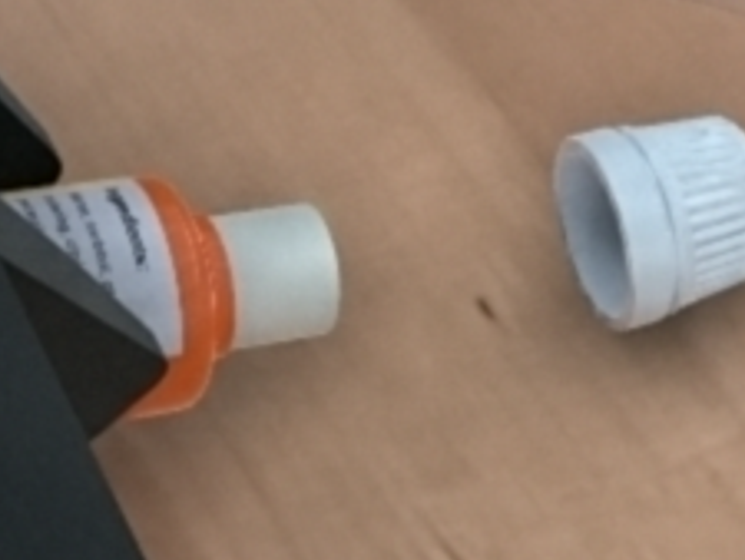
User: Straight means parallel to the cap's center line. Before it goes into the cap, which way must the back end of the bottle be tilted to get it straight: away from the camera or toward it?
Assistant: The back end must be tilted 9° away from the camera.

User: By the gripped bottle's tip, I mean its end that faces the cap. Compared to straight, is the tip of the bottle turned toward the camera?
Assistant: No

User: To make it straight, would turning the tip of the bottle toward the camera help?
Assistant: Yes

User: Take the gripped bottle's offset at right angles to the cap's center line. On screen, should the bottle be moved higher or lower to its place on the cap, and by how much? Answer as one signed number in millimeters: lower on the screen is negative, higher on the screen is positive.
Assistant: -3.4 mm

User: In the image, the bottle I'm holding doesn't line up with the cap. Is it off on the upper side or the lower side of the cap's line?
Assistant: upper

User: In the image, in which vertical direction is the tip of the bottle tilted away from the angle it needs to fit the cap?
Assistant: Down

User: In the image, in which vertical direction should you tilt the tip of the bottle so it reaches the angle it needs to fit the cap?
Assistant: Up
